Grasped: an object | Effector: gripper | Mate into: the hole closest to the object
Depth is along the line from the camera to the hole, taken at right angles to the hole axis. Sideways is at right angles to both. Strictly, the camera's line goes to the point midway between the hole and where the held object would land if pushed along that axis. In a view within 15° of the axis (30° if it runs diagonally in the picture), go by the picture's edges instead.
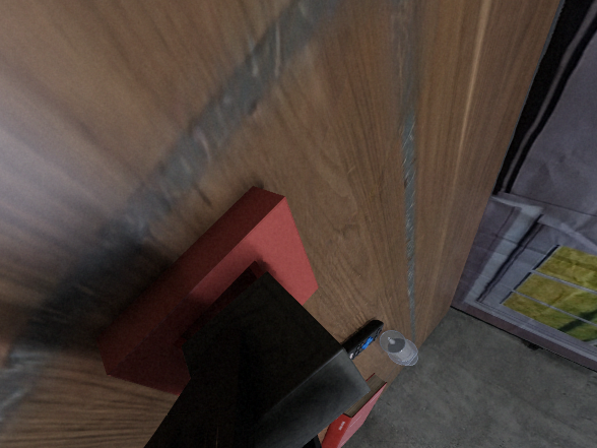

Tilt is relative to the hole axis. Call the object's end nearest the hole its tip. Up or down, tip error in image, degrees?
Up 10°
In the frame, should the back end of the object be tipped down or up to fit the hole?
up
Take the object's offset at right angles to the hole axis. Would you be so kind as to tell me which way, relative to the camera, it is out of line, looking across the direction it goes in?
Toward the camera
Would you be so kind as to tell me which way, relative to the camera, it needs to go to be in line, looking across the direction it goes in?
Away from the camera
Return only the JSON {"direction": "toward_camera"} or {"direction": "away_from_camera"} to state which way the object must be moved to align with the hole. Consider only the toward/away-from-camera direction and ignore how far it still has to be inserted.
{"direction": "away_from_camera"}
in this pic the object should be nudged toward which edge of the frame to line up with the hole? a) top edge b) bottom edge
b
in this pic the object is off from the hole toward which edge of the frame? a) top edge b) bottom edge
a
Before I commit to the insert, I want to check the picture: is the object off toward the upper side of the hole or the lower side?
It's off toward the upper side in the picture.
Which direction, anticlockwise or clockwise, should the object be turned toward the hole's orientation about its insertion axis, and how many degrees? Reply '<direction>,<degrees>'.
clockwise,3
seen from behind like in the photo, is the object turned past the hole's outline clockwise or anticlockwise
anticlockwise
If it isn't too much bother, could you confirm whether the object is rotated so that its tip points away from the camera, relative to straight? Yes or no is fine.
Yes
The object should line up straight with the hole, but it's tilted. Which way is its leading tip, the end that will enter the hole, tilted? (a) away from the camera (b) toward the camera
a
